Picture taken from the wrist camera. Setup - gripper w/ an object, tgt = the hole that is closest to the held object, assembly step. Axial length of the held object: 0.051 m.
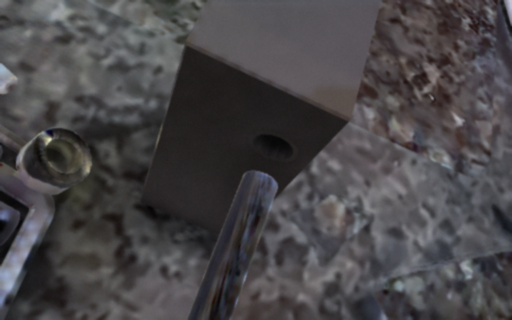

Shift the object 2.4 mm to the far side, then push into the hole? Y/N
No. That move goes the wrong way. Tilt the object's back end 6 deg to the near side, pivoting on its leading end. Shift the object 2.4 mm to the near side. Then push it straight in.
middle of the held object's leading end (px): (261, 178)
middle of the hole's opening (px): (272, 147)
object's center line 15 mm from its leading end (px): (235, 249)
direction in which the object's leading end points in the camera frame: [0.33, -0.85, 0.41]
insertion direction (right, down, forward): [0.29, -0.81, 0.50]
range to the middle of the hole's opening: 9.6 cm
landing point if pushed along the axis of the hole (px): (270, 153)
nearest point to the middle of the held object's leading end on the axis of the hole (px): (264, 172)
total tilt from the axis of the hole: 6 deg
